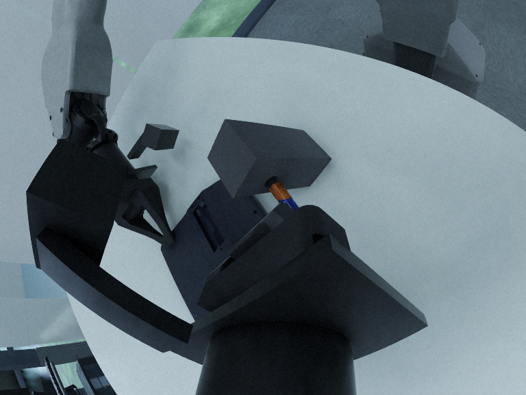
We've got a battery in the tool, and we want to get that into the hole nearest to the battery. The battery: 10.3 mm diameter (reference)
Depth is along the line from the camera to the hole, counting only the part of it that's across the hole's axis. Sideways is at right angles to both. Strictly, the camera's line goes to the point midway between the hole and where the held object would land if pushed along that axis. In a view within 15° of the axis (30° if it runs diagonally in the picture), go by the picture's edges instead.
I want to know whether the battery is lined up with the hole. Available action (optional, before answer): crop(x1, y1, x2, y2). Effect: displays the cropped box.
crop(230, 140, 330, 240)
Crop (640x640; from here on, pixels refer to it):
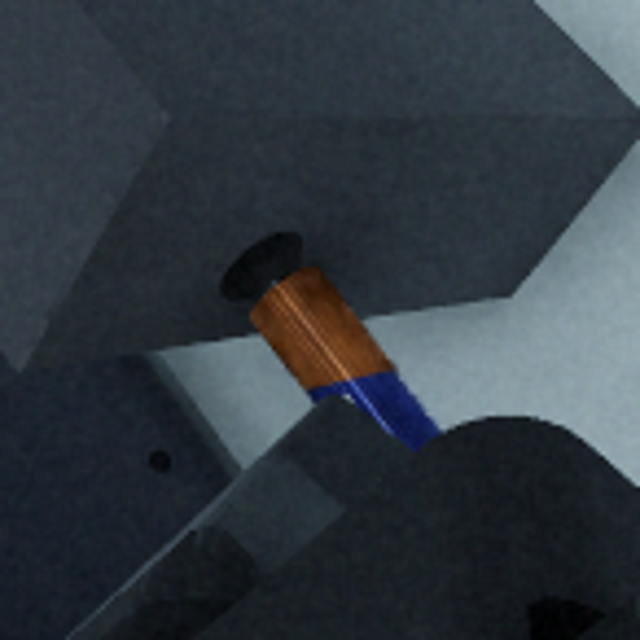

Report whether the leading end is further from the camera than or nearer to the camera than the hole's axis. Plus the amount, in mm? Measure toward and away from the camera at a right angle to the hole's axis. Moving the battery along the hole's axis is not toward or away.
further, 5.3 mm

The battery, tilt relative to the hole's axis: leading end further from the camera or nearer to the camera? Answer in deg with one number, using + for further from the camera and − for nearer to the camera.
-10.4

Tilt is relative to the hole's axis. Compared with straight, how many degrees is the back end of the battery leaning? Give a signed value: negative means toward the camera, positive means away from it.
+10.4°

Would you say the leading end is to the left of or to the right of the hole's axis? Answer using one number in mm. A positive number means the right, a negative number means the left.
0.1
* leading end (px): (277, 284)
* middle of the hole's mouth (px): (262, 266)
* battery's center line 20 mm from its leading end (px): (379, 417)
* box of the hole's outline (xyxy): [220, 230, 303, 301]
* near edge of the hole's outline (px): (248, 248)
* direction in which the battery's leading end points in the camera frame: [-0.58, -0.78, 0.24]

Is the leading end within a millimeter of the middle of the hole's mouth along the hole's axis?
yes
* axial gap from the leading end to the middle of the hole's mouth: 0.5 mm
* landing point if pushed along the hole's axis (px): (275, 281)
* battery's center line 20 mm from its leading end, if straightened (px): (375, 410)
